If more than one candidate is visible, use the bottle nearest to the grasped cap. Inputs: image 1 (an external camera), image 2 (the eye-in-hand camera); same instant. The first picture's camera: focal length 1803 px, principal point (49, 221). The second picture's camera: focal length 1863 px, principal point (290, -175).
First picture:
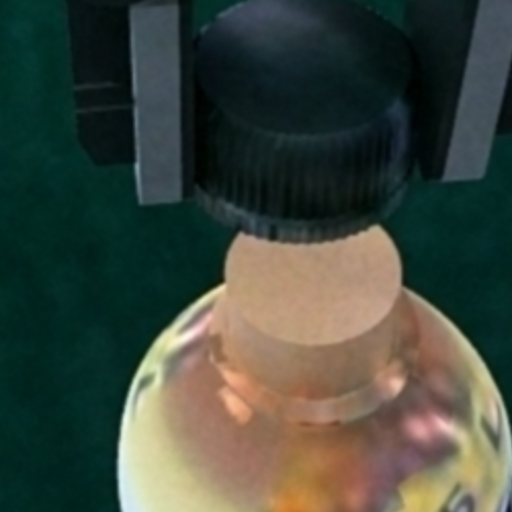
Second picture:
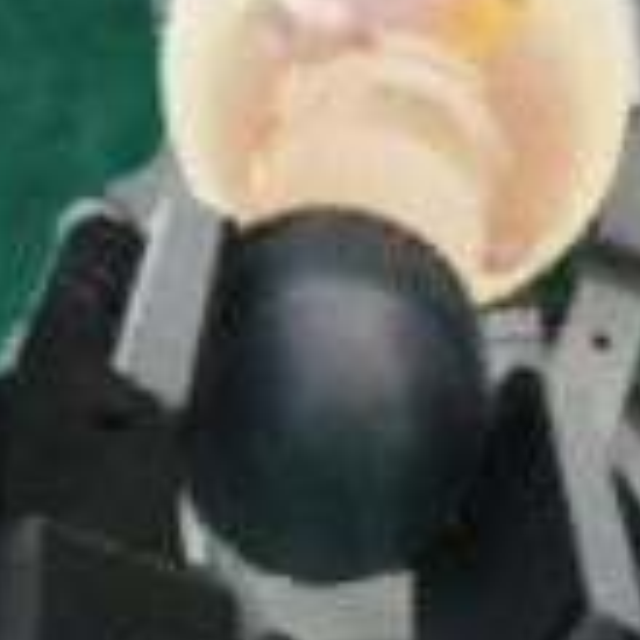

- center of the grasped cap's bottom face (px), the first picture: (296, 160)
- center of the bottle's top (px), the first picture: (312, 271)
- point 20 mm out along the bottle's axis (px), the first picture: (311, 186)
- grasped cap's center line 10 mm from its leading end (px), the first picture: (300, 102)
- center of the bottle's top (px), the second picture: (369, 238)
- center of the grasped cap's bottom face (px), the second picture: (325, 357)
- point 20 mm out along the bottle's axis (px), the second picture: (355, 322)
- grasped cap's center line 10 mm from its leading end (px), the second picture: (328, 402)
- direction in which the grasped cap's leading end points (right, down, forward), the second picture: [-0.01, -0.12, 0.99]
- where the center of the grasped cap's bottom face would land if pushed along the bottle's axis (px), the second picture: (348, 237)
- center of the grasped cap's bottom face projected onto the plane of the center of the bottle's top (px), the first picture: (299, 279)
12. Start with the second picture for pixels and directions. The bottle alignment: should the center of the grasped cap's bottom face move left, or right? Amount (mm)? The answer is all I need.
2.3 mm right
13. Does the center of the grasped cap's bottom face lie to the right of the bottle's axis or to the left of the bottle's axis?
left
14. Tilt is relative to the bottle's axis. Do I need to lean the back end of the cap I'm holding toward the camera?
No.
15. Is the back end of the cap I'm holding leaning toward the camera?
Yes.
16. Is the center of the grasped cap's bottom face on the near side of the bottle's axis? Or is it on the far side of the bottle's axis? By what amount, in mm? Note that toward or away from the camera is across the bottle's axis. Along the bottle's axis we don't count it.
0.4 mm to the far side
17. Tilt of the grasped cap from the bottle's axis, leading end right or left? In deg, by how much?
6.2° left
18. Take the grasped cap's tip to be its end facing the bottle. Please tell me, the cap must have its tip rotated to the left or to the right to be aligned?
To the right.
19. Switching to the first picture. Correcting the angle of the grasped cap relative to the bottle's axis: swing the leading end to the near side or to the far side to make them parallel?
far side
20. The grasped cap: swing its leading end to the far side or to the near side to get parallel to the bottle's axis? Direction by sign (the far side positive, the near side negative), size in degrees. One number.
7.9
